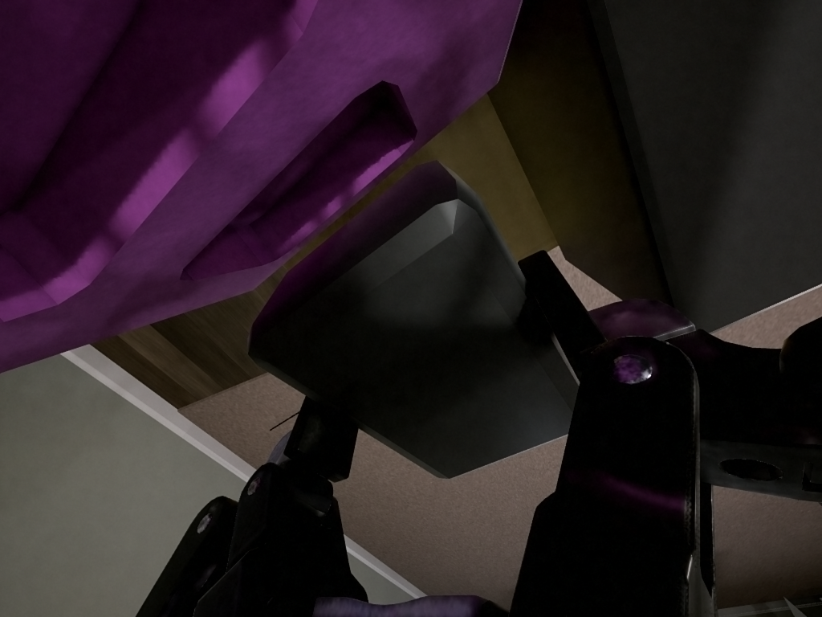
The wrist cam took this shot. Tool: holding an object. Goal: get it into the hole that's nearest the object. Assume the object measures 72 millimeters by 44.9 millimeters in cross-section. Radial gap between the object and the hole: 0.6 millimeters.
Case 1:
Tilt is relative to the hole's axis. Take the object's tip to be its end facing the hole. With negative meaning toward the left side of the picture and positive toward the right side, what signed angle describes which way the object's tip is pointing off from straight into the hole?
-8°
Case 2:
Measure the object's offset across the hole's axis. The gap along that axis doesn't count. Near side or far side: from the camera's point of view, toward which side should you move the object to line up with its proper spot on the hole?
Far side
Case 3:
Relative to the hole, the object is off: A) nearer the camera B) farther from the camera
A
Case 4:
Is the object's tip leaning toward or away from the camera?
It's leaning toward the camera.
